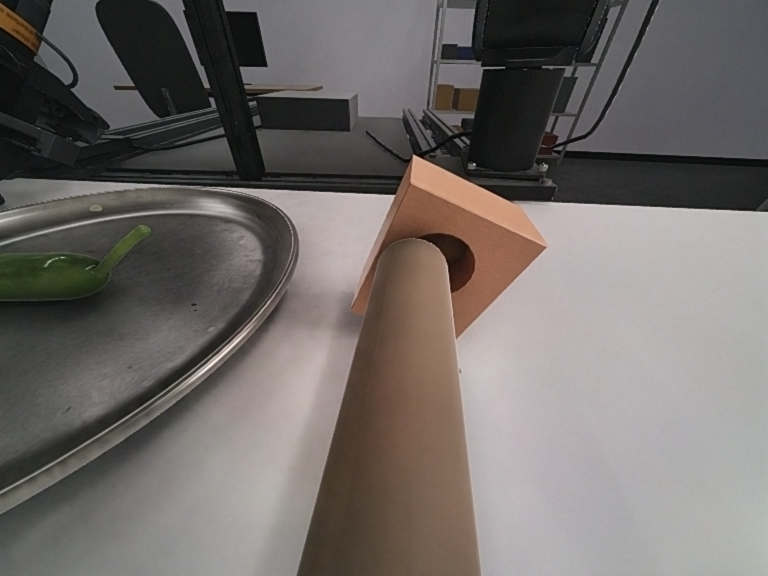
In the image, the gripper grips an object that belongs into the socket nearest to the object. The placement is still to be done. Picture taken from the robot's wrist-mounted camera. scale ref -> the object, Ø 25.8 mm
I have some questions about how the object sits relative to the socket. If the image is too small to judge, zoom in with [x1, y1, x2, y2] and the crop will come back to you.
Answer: [200, 90, 660, 550]
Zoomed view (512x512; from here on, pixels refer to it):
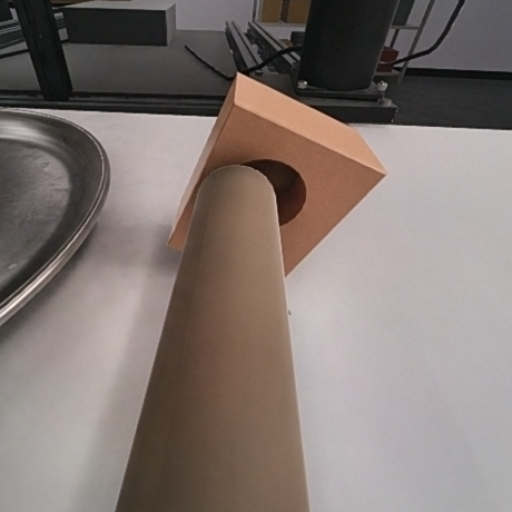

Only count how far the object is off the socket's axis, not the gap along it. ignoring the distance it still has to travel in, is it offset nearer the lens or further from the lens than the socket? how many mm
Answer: nearer the lens, 1 mm

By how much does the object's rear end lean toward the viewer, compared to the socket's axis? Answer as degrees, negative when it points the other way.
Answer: +0.8
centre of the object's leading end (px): [236, 195]
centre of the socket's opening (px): [261, 198]
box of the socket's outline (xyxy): [218, 159, 306, 230]
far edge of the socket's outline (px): [260, 230]
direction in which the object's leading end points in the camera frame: [0.13, -0.63, 0.77]
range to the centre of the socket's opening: 10.1 cm
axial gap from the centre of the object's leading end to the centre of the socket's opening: 0 mm
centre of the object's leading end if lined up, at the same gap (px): [261, 198]
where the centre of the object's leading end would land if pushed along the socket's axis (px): [236, 195]
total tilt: 0.9 degrees
